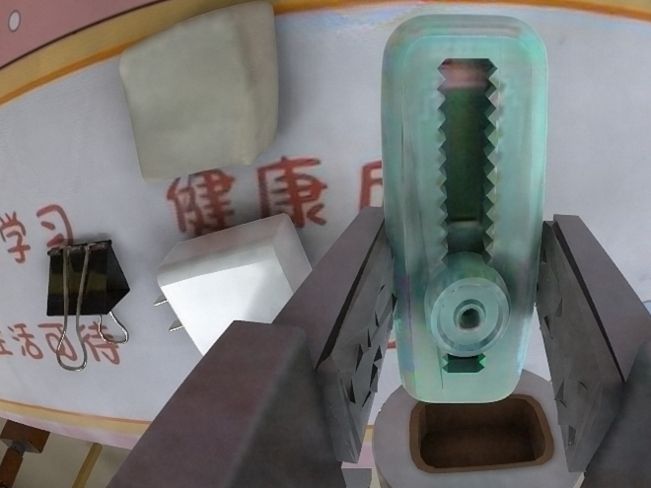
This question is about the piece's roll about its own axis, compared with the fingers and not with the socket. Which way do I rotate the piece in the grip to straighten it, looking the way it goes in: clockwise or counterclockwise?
clockwise

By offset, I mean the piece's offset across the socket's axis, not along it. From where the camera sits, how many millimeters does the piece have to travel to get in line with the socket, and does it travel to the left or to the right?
5.0 mm, to the right

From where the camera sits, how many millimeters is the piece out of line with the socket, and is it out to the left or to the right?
5.0 mm, to the left

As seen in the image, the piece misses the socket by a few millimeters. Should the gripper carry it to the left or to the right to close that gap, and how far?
To the right, 5.0 mm

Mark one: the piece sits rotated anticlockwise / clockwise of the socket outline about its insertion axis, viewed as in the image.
clockwise

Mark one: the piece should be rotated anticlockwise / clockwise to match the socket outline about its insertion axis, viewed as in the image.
anticlockwise

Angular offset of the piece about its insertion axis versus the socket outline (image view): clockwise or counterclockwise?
clockwise
